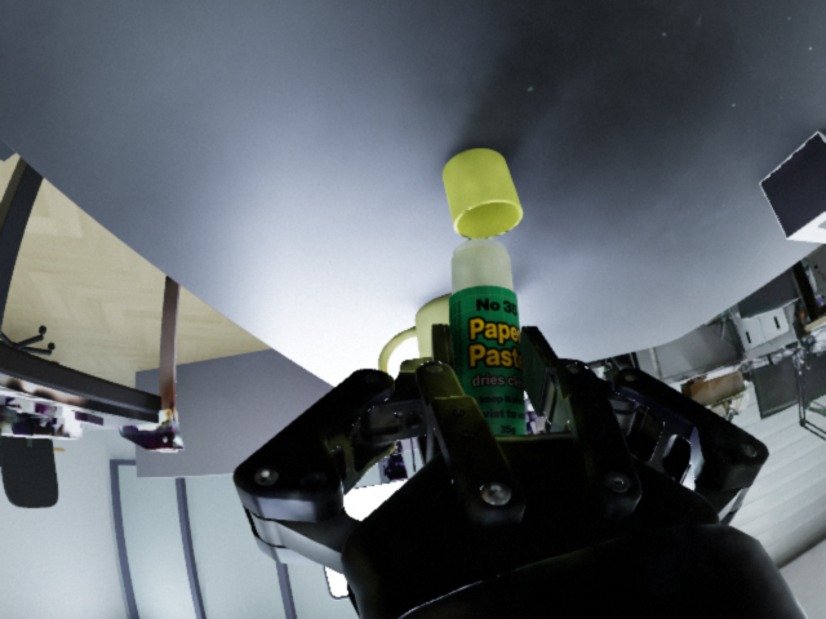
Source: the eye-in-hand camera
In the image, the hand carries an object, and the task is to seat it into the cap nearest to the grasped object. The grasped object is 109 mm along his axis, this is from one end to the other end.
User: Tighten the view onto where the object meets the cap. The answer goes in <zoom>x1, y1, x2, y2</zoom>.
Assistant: <zoom>340, 120, 640, 420</zoom>
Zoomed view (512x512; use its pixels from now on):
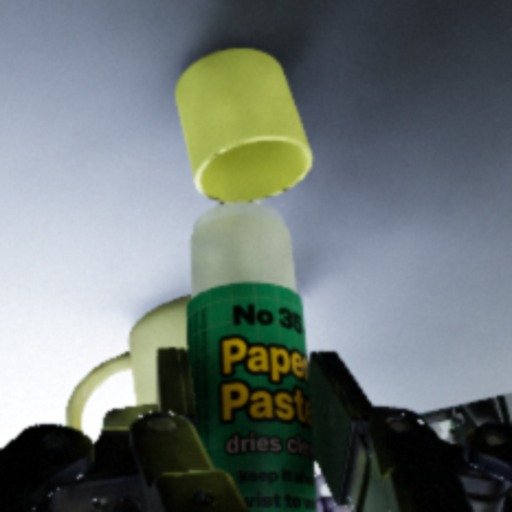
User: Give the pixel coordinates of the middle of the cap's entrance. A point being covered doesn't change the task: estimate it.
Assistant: [254, 172]
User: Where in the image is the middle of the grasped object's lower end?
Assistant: [239, 225]
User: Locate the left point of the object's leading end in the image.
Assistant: [194, 231]
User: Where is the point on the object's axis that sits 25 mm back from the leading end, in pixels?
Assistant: [244, 309]
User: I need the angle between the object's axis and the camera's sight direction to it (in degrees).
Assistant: 59 degrees
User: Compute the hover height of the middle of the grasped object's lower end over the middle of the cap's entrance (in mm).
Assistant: 4.7 mm
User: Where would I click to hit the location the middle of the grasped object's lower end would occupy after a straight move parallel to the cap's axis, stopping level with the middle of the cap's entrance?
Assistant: [235, 210]
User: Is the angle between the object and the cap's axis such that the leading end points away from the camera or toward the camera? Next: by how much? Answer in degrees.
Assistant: Away, 5 degrees
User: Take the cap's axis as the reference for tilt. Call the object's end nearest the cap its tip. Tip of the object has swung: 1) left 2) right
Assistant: 2
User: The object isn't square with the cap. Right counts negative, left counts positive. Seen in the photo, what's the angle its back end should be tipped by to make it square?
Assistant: -8°
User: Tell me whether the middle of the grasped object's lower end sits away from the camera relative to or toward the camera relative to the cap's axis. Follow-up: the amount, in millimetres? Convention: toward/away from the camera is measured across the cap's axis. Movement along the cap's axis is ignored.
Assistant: Away, 17.5 mm
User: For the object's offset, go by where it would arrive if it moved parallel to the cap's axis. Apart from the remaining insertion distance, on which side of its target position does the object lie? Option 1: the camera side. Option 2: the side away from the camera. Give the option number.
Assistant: 2
